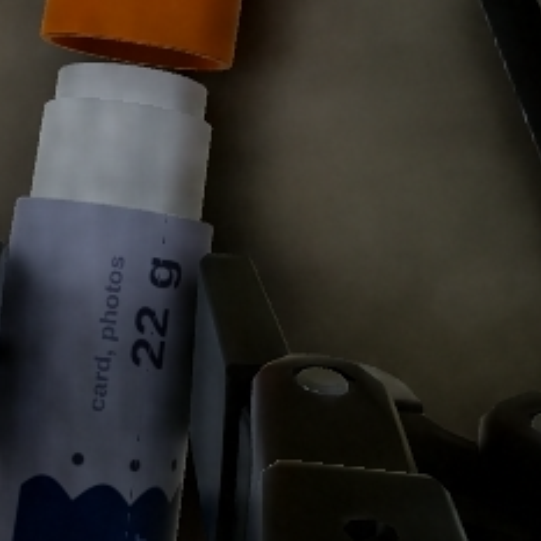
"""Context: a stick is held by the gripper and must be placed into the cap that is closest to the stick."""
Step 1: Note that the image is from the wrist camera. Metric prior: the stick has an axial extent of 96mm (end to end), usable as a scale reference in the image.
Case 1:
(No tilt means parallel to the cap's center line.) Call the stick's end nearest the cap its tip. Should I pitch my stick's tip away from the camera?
No.
